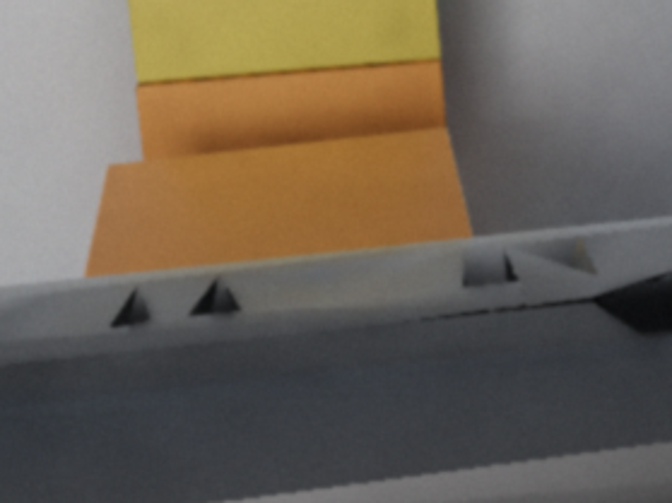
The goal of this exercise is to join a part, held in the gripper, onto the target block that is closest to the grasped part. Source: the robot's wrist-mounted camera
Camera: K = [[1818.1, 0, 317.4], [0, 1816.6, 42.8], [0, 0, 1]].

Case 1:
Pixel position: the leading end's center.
(295, 297)
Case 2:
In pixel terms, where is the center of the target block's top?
(301, 222)
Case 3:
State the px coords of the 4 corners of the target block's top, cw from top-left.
(132, 84), (442, 59), (466, 358), (165, 380)
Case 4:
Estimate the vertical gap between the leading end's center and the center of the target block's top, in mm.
22
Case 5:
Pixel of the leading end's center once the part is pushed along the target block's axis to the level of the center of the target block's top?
(304, 245)
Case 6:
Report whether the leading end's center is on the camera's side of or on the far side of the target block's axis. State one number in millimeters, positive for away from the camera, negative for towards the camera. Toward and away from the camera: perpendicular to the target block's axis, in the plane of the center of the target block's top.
3
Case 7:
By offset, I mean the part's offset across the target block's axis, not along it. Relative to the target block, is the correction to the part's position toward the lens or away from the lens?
Toward the lens
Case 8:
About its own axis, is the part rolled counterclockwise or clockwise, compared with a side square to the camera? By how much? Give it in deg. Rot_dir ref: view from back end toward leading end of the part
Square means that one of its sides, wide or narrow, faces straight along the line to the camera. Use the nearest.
5° counterclockwise
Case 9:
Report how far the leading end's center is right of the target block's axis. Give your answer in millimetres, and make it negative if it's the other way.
1
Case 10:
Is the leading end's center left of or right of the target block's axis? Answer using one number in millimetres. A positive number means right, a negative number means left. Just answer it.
1
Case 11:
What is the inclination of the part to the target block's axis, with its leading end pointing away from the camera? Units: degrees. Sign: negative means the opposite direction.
-9
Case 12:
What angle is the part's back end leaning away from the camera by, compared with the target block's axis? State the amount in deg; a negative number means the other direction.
9
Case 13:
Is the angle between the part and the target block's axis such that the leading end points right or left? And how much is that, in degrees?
5° left
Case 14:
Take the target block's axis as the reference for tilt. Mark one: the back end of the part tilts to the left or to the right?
right
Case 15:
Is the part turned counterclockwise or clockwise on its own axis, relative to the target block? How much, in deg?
1° counterclockwise
